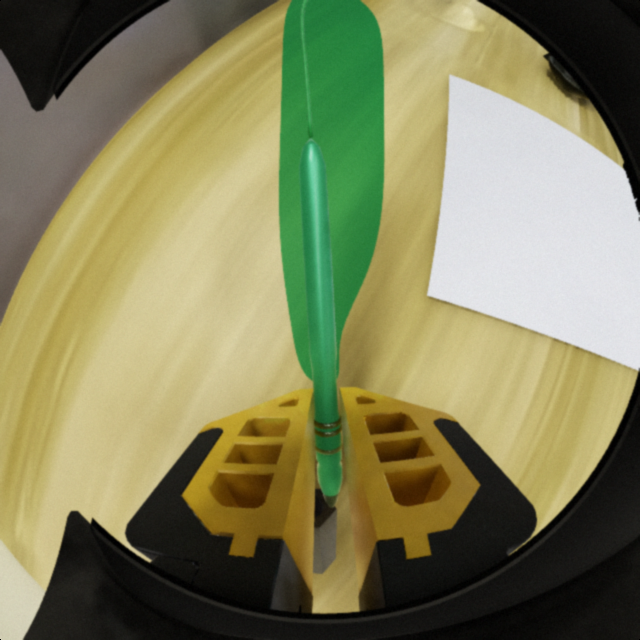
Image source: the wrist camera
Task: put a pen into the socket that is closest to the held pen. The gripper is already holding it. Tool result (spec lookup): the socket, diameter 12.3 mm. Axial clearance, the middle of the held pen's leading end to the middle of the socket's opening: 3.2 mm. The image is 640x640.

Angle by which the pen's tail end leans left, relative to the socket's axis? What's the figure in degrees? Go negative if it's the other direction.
1.3
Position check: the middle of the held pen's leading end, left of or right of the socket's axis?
right
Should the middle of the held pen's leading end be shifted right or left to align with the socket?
left
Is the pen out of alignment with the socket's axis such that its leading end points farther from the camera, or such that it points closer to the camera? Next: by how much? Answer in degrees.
9.6 degrees closer
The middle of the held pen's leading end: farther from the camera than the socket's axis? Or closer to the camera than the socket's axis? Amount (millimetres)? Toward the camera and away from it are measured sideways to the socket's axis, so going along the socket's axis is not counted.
3 mm closer
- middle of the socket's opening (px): (308, 506)
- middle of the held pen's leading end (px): (331, 506)
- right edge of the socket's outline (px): (323, 505)
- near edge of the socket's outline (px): (308, 519)
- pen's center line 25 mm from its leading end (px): (328, 456)
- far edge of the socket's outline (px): (307, 494)
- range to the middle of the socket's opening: 13.0 cm
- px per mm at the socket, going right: 2.5
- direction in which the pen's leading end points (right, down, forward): [0.06, 0.98, 0.21]
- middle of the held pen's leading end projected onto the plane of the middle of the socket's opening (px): (331, 510)
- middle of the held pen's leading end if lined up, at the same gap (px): (307, 502)
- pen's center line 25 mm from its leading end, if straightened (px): (331, 465)
